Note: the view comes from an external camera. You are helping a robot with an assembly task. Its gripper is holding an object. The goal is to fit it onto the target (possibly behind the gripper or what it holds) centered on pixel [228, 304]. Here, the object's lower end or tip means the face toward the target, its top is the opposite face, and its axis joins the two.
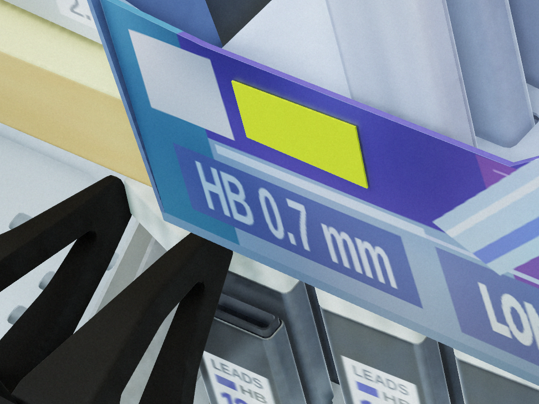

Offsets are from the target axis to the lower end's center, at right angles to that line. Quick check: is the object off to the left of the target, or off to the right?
It's off to the left.
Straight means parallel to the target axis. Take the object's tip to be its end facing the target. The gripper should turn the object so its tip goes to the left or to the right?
So the tip goes to the right.
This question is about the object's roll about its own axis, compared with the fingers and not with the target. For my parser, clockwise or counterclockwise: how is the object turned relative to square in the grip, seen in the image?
clockwise
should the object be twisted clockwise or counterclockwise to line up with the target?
counterclockwise
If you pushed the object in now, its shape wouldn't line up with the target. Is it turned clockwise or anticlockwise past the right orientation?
It's turned clockwise past it.
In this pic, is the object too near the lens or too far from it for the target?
Too far
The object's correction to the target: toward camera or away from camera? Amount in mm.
Toward camera, 11.3 mm.
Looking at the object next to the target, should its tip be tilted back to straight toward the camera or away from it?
Its tip should be tilted back away from the camera.
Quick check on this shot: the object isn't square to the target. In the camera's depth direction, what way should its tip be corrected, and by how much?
Away from the camera, 2°
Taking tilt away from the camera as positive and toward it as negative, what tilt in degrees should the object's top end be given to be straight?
-2°
